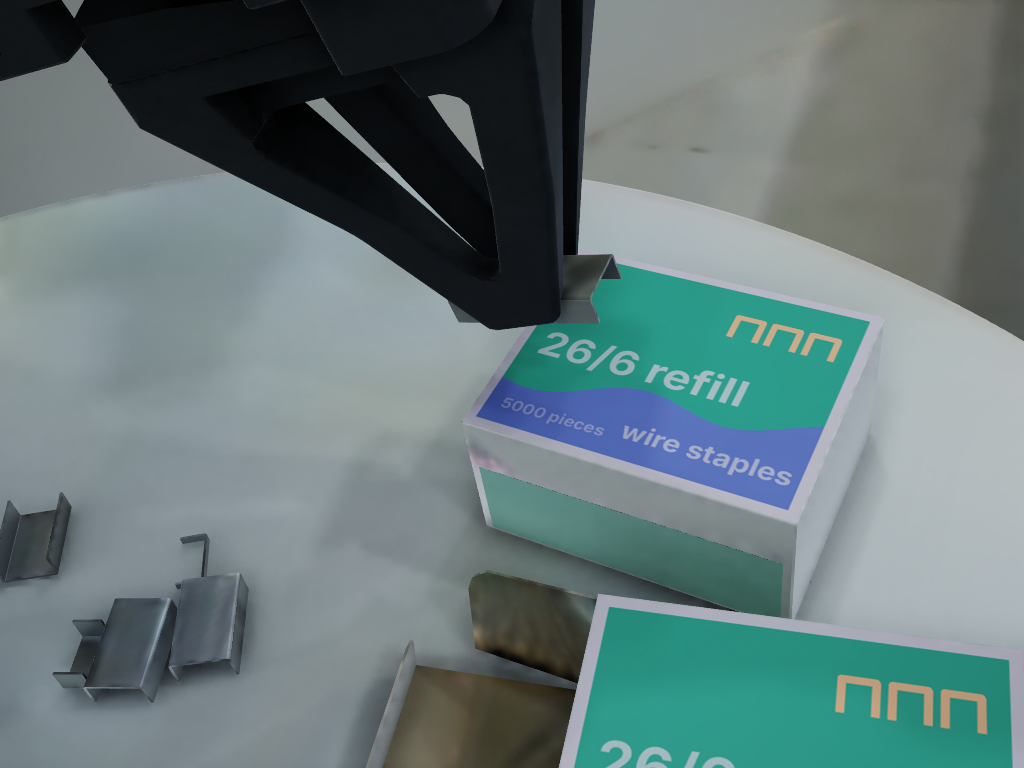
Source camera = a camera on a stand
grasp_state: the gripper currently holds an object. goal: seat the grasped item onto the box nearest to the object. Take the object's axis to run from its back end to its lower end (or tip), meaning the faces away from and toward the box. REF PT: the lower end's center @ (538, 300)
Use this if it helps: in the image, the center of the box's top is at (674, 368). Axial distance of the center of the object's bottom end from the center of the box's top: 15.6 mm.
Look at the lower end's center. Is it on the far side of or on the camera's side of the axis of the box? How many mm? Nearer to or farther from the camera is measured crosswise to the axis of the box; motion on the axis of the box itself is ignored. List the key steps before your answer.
Lower end at (538, 300), box at (674, 368)
Gap along the axis ≈ 15.6 mm
Pushed straight on, it lands at (548, 358)
Its miss has a component of 23.7 px away from the camera
Scale that way ≈ 3.68 px/mm
Offset = 23.7 / 3.68 = 6.4 mm
Final answer: 6.4 mm to the far side
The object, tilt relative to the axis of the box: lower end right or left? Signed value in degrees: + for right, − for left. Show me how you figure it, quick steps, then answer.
Lower end at (538, 300)
10 mm back along its center line: (520, 259)
If it were straight, that would be at (532, 259)
The difference has a component of 12.3 px left
At about 5.49 px/mm, that's 12.3 / 5.49 = 2.2 mm
Its back end leans asin(2.2 / 10) = 13° that way, so its lower end points right
Final answer: 13
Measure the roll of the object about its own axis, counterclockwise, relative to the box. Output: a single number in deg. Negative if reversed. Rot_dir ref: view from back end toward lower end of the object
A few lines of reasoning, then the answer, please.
Across its lower end, its midline runs from (471, 300) to (610, 299)
Matched to the box, that would run from (474, 295) to (608, 304)
So it's rolled about 5° counterclockwise
Final answer: 5
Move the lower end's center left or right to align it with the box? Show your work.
Lower end at (538, 300), box at (674, 368)
Gap along the axis ≈ 15.6 mm
Pushed straight on, it lands at (548, 358)
Its miss has a component of 124.4 px left
Scale that way ≈ 5.17 px/mm
Offset = 124.4 / 5.17 = 24.1 mm
Final answer: Right
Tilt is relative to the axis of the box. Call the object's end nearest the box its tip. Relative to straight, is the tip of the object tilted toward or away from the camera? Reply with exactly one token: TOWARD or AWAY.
TOWARD
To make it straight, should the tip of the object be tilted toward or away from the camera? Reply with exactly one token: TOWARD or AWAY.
AWAY
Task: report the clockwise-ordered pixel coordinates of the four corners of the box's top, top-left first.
(578, 246), (886, 316), (797, 525), (458, 421)
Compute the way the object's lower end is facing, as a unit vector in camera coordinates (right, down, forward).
[0.35, 0.69, 0.63]
